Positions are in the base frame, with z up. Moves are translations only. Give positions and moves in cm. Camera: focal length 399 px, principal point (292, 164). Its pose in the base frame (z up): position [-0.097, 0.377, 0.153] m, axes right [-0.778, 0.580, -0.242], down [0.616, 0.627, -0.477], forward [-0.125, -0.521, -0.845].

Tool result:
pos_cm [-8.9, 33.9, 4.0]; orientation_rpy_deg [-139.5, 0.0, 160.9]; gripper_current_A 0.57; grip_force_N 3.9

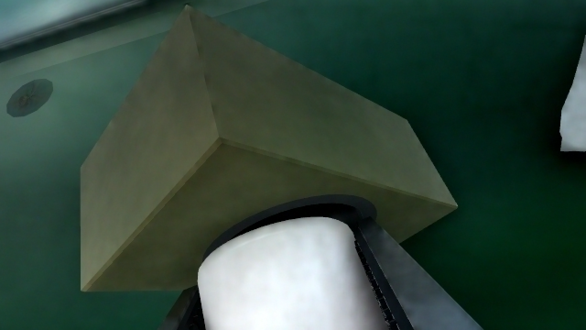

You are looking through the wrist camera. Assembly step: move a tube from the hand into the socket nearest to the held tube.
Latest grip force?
3.9 N
